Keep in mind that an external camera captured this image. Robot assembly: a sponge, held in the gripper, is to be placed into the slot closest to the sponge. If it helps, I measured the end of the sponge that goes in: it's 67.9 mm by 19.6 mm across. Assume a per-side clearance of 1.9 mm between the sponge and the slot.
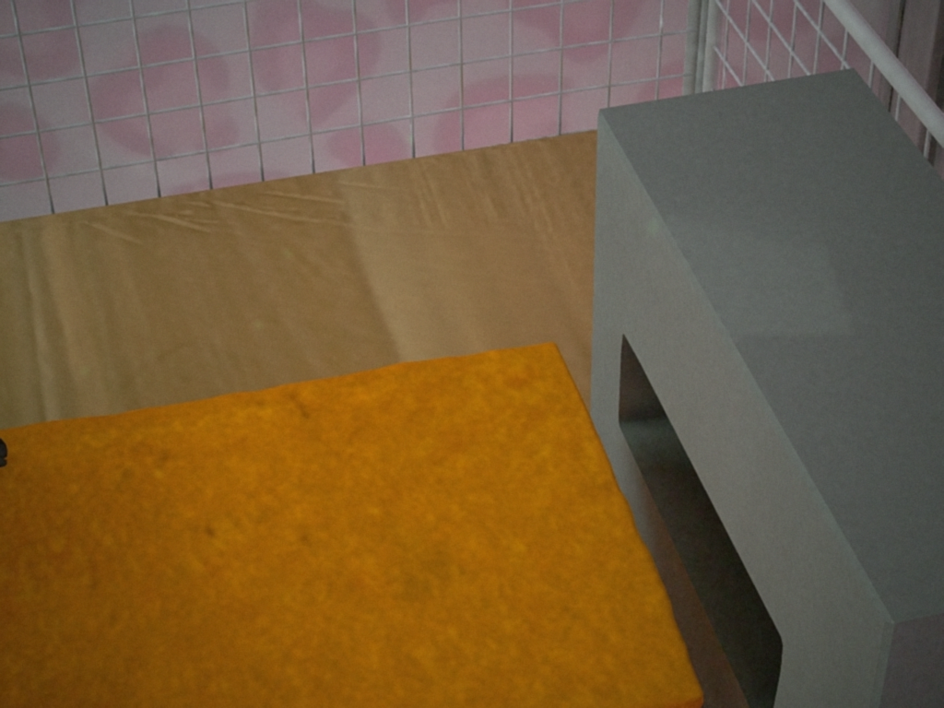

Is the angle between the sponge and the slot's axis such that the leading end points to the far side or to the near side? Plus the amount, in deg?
far side, 3.9°

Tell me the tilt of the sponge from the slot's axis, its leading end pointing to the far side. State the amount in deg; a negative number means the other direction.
3.9

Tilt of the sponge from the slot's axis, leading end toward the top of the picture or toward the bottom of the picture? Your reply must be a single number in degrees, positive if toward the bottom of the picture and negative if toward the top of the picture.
0.7

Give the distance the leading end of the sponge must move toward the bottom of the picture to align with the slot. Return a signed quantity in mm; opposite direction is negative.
0

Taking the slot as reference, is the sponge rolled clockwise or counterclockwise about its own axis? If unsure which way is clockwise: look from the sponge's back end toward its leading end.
clockwise

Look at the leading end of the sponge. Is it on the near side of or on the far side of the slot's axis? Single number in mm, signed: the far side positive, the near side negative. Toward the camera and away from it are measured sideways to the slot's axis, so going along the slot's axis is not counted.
0
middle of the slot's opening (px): (691,523)
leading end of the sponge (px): (626,535)
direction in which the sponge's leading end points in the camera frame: [0.96, -0.16, 0.24]
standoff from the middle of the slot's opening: 10 mm
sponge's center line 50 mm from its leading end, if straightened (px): (308,600)
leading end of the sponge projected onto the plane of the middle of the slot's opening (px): (690,522)
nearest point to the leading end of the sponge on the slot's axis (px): (627,536)
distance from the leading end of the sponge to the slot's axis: 0 mm
